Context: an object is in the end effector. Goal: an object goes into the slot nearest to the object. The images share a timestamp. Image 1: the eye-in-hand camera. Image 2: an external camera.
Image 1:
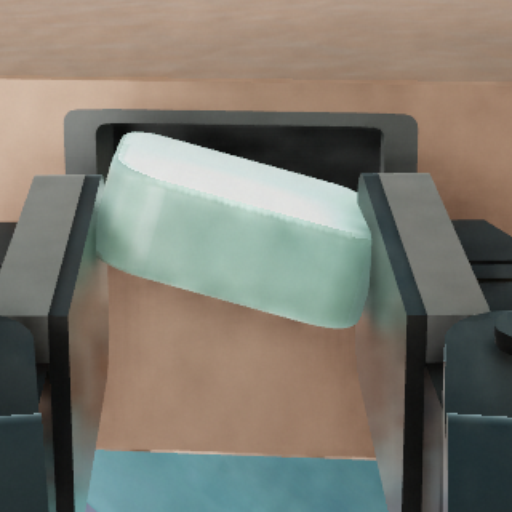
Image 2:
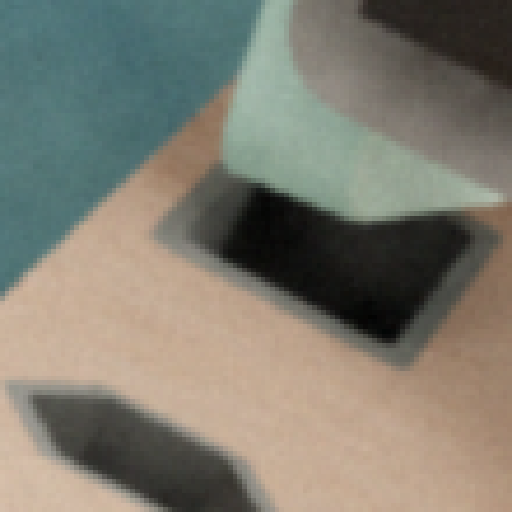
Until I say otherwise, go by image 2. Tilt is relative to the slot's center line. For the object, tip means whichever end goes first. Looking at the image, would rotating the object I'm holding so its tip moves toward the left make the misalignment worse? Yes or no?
No
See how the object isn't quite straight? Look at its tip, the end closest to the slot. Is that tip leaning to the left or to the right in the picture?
Right
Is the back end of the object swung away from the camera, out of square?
Yes
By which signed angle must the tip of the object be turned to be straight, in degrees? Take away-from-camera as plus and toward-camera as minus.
+4°
